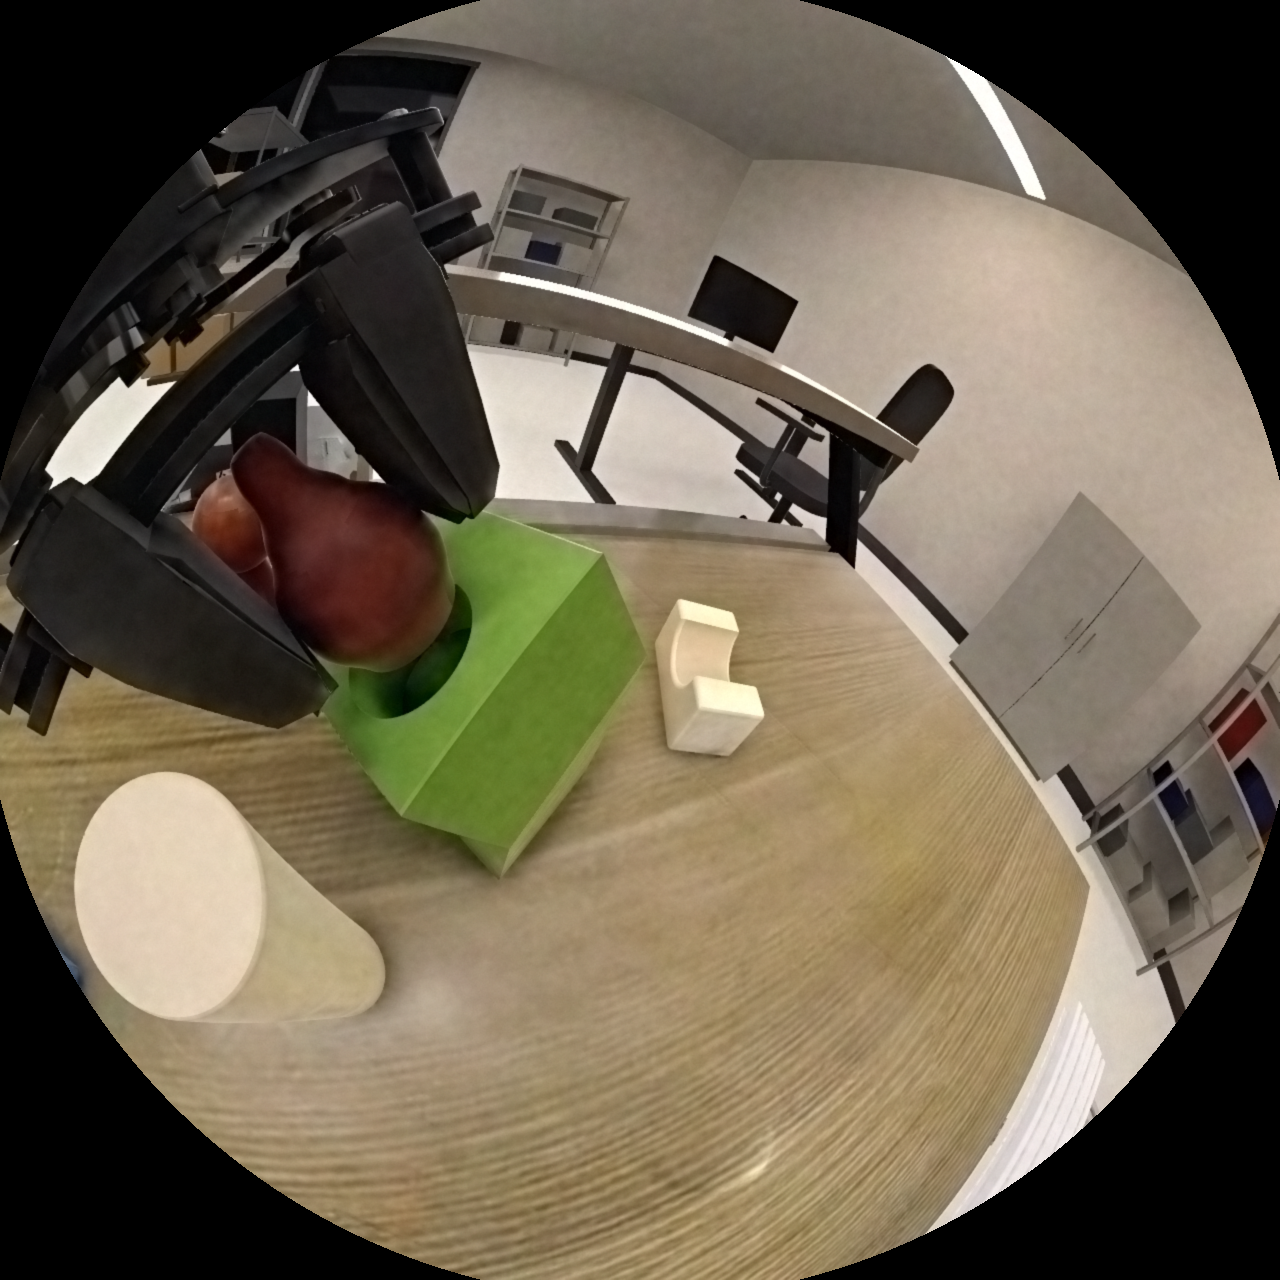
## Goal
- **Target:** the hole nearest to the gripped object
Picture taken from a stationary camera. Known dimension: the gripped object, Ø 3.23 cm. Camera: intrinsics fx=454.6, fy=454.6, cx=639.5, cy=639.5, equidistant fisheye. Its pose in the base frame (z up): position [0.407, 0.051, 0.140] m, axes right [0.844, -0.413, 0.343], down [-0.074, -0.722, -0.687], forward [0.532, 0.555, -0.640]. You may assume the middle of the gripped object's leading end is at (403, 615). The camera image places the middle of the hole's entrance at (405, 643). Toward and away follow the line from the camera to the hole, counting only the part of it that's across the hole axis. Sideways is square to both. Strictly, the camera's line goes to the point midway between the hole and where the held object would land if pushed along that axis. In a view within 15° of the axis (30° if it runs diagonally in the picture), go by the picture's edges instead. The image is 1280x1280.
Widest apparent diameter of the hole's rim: 158 px
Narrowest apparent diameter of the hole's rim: 98 px
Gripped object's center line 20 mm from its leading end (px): (338, 551)
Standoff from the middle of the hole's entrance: 5.4 mm
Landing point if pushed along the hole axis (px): (418, 629)
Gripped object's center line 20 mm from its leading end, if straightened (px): (339, 550)
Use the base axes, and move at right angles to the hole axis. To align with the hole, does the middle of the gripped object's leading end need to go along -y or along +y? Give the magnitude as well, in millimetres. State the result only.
1.6 mm -y
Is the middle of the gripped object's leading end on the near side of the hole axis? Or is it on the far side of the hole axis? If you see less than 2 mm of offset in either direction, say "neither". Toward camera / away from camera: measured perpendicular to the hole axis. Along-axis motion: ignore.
neither
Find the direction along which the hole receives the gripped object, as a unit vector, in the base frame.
[0.59, 0.00, -0.81]
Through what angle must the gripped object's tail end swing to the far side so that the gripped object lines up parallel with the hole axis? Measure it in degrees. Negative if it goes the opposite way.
-1
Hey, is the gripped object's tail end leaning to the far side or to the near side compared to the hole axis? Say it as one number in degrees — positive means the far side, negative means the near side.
1
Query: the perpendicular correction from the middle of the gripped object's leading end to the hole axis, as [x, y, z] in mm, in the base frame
[-3.0, -1.6, -2.2]
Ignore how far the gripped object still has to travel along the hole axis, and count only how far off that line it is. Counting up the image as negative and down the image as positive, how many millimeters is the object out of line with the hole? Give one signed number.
-4.0 mm
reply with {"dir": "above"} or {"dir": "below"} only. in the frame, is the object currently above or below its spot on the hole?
{"dir": "above"}
